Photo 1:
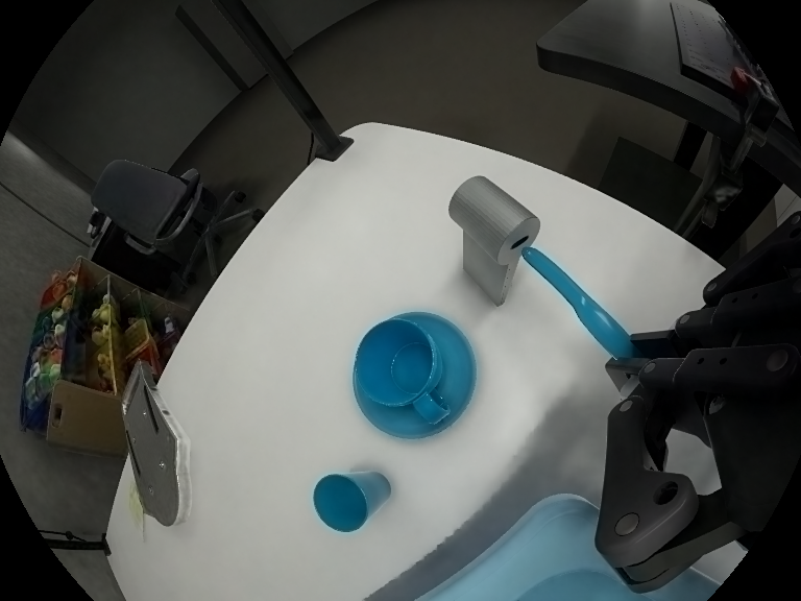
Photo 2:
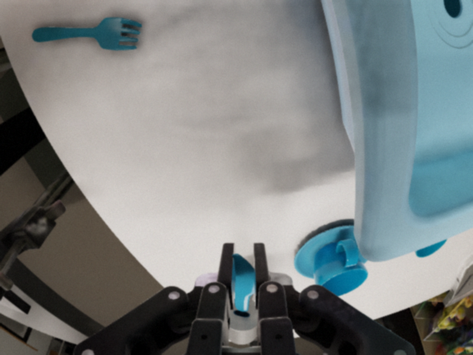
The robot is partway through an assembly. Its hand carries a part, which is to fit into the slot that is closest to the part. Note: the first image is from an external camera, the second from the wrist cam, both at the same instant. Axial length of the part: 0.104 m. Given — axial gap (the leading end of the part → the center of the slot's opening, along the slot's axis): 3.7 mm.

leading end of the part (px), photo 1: (524, 248)
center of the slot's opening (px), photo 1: (519, 242)
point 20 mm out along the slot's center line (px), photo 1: (544, 265)
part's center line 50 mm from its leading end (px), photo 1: (586, 306)
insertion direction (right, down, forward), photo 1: [-0.51, -0.71, 0.49]
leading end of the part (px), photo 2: (241, 310)
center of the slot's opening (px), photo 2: (241, 313)
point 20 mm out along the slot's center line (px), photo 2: (241, 304)
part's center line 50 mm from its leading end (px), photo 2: (242, 291)
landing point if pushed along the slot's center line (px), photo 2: (241, 311)
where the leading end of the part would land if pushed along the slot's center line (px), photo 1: (519, 244)
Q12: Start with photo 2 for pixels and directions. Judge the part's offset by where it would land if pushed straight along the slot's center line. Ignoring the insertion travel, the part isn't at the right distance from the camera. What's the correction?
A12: Bring it closer to the camera.
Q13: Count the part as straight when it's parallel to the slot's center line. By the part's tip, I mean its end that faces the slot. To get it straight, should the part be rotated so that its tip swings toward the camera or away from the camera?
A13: Toward the camera
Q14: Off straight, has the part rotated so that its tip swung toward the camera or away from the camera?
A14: Away from the camera
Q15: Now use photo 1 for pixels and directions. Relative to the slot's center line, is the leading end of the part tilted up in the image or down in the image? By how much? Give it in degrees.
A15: down, 2°
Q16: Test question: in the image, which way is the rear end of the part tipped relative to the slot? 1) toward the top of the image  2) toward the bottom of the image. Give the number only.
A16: 1
